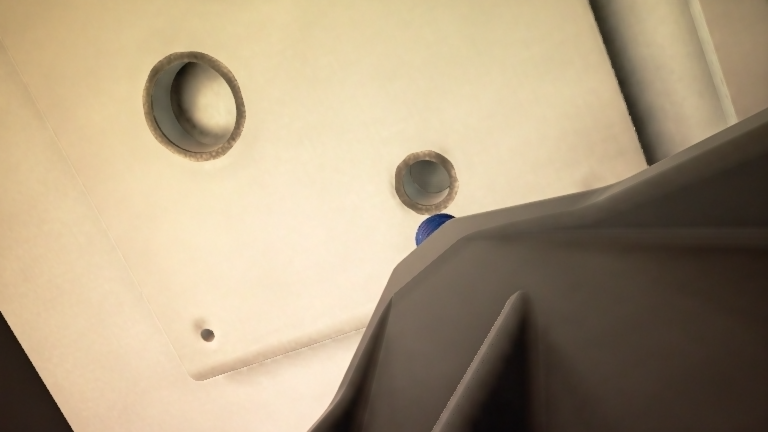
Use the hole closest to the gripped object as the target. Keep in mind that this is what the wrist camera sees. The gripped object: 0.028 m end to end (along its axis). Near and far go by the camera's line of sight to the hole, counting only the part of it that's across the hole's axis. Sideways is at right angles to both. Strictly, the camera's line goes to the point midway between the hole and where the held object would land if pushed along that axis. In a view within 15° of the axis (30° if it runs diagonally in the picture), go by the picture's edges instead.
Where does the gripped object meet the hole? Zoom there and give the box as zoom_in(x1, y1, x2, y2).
zoom_in(350, 80, 540, 270)
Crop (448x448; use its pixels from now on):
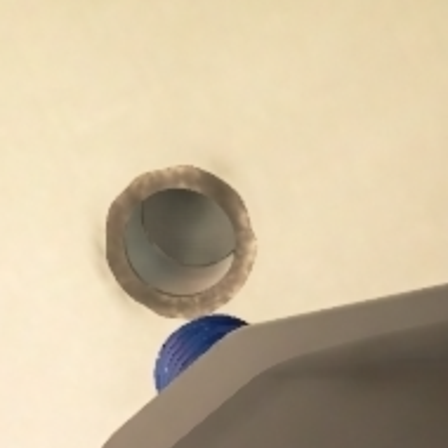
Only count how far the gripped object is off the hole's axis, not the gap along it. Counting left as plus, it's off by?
-6 mm
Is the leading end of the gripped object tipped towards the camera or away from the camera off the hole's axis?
away
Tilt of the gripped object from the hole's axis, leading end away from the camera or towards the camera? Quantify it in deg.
away, 8.6°
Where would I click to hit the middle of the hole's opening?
(179, 243)
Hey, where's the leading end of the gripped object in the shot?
(211, 368)
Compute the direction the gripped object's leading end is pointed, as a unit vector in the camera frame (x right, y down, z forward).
[-0.12, -0.29, 0.95]
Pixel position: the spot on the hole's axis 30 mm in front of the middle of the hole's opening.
(114, 369)
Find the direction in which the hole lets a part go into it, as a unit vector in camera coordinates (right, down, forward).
[0.20, -0.32, 0.93]
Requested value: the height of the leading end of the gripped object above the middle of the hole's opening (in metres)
0.026 m
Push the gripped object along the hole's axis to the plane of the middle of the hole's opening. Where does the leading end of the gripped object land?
(251, 257)
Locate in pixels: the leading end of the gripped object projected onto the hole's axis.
(124, 350)
